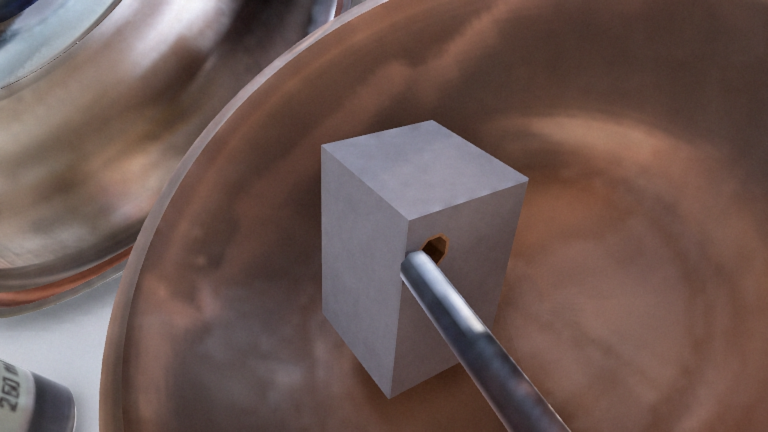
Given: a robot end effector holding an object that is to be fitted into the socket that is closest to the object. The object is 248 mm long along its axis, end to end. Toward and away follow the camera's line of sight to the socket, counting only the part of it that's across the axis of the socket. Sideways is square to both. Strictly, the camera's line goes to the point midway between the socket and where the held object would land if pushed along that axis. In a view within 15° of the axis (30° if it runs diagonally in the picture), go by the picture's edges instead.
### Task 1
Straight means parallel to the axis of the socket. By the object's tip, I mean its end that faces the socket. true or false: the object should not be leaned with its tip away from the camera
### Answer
true
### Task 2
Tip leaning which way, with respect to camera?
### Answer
Away from the camera.
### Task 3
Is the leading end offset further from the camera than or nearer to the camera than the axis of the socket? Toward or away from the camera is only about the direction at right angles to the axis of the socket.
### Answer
nearer
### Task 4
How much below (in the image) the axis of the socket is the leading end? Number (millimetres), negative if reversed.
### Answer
4.8
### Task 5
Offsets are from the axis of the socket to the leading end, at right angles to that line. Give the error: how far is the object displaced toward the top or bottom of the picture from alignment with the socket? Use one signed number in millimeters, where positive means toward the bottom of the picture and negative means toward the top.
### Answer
+4.8 mm
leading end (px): (414, 265)
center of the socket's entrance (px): (432, 253)
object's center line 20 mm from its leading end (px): (453, 317)
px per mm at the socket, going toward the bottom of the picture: 4.2
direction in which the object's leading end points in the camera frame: [-0.34, -0.44, 0.83]
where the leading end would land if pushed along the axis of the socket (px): (410, 261)
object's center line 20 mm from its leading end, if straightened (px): (471, 319)
